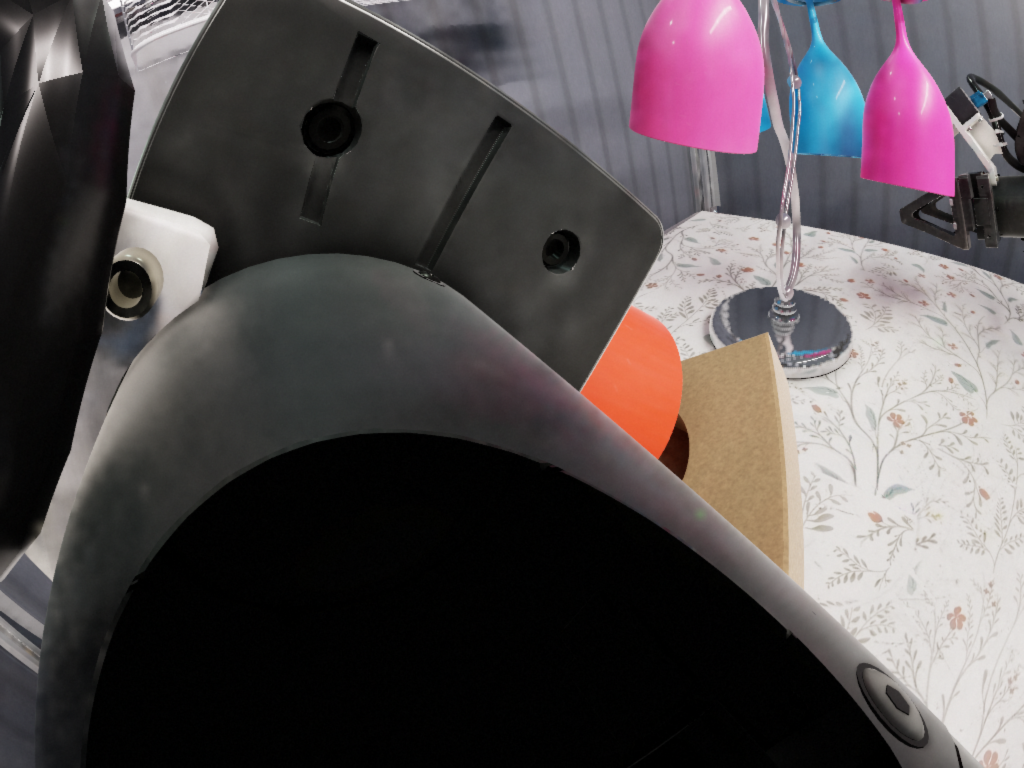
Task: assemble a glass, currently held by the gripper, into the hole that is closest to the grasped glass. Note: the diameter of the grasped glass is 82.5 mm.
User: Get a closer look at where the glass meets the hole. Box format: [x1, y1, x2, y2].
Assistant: [360, 140, 830, 610]
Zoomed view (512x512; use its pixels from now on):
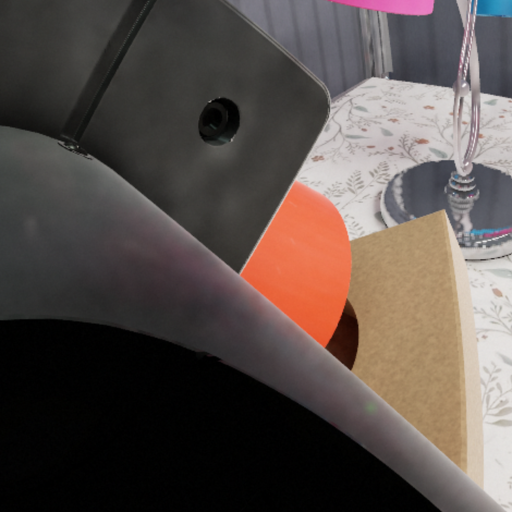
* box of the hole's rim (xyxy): [180, 280, 358, 455]
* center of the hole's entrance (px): (262, 360)
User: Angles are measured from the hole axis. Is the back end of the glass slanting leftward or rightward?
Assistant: It slants leftward.
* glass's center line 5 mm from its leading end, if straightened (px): (258, 280)
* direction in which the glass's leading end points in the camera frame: [0.83, 0.31, 0.46]
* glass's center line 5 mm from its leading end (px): (255, 285)
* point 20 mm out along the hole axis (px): (236, 332)
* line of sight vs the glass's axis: 51°
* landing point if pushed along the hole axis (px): (298, 330)
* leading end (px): (264, 289)
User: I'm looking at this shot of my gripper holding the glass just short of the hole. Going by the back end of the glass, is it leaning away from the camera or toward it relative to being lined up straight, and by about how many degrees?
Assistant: Toward the camera, 6°
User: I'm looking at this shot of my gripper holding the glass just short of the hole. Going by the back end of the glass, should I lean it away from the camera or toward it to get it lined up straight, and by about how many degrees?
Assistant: Away from the camera, 6°
